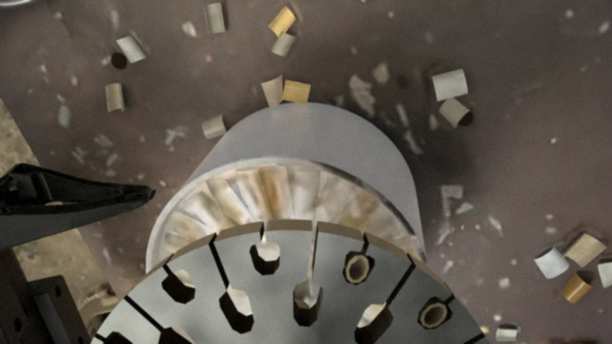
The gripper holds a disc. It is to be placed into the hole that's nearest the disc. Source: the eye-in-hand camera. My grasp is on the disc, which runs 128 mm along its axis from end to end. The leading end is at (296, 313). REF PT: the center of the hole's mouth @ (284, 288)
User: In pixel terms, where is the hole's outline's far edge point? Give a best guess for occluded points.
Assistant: (279, 309)
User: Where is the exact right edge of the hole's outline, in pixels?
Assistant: (311, 294)
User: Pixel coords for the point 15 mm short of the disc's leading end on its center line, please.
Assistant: (296, 328)
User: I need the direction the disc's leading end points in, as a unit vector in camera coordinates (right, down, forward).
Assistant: [0.00, -0.15, 0.99]
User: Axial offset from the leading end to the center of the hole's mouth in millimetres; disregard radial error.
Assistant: 10.2 mm
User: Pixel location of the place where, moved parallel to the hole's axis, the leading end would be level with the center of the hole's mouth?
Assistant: (299, 299)
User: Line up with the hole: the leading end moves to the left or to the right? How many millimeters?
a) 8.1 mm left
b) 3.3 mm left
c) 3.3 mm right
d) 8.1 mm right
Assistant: a
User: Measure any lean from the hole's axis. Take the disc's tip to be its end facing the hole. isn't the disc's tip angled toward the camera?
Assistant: no
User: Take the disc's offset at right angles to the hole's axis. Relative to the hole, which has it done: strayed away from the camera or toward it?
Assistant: away
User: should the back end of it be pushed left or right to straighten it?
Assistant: left
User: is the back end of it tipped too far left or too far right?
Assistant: right
